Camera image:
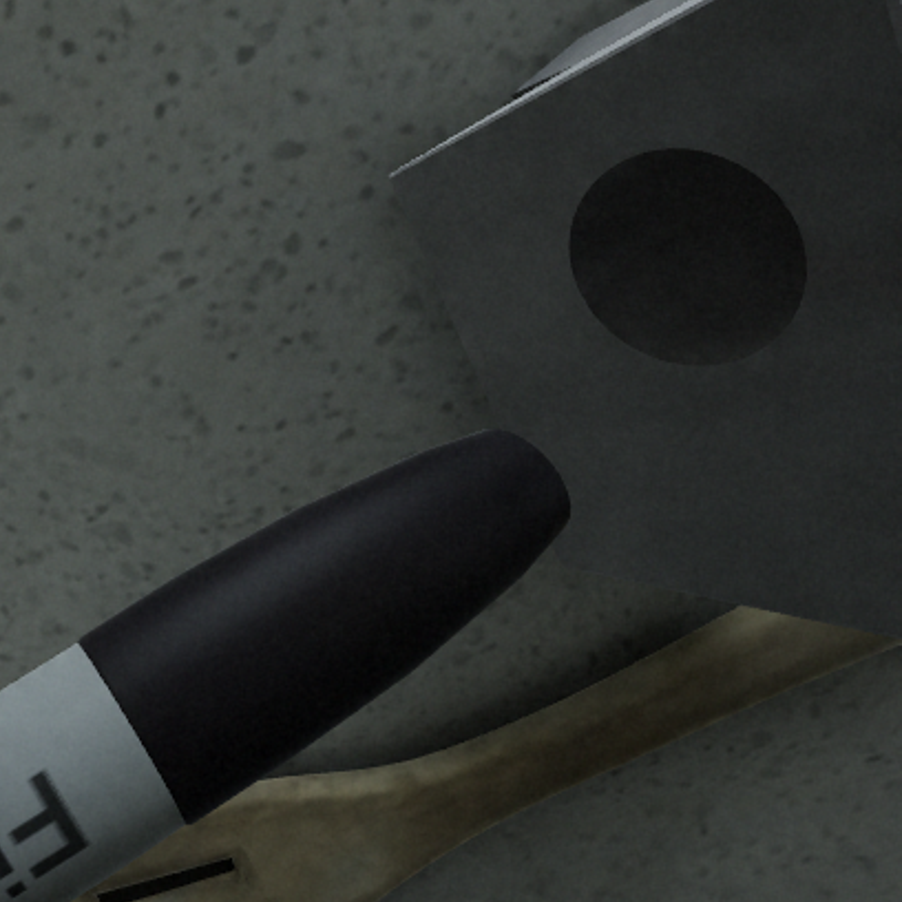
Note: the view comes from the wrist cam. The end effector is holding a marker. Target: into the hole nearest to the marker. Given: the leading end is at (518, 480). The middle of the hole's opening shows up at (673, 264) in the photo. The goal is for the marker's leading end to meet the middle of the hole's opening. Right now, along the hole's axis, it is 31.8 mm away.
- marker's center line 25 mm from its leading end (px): (335, 598)
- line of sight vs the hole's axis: 41 deg
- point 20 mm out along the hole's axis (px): (542, 348)
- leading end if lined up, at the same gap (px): (461, 399)
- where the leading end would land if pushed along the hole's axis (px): (730, 339)
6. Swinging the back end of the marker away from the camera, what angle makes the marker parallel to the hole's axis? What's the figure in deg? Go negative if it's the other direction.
-1
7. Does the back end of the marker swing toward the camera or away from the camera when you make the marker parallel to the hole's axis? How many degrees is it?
1 deg toward
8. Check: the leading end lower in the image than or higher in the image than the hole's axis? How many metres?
0.0107 m lower
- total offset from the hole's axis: 0.0109 m
